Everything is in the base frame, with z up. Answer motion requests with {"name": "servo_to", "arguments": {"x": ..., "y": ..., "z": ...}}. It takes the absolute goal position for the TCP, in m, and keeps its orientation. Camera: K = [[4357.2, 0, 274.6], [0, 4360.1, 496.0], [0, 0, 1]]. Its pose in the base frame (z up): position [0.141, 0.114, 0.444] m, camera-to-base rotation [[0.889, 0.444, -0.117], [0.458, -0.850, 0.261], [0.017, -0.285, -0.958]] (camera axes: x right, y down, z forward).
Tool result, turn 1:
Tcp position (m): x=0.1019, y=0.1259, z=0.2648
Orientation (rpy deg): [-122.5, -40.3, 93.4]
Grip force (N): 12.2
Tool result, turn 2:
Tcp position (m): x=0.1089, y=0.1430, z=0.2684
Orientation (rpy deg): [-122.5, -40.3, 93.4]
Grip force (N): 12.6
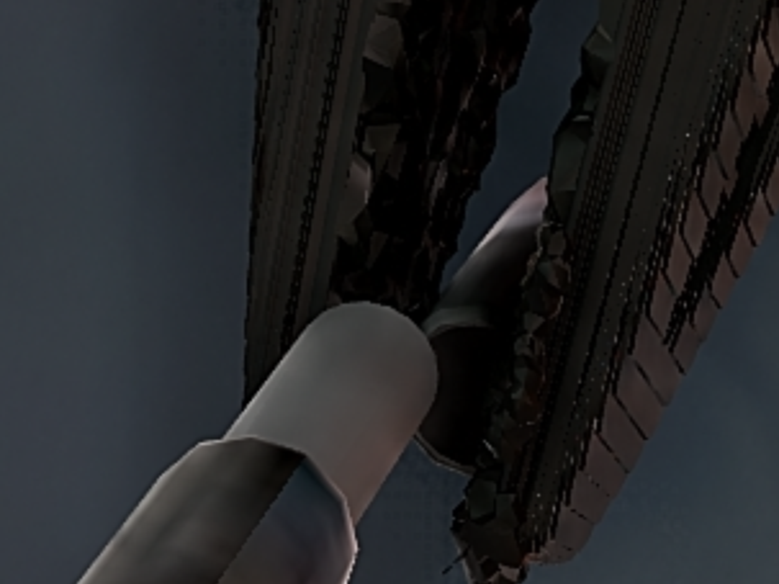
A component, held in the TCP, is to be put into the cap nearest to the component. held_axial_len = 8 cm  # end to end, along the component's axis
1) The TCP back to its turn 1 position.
{"name": "servo_to", "arguments": {"x": 0.1019, "y": 0.1259, "z": 0.2648}}
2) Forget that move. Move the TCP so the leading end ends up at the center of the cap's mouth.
{"name": "servo_to", "arguments": {"x": 0.1133, "y": 0.1501, "z": 0.2508}}
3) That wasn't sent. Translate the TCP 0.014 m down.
{"name": "servo_to", "arguments": {"x": 0.1089, "y": 0.1430, "z": 0.2544}}
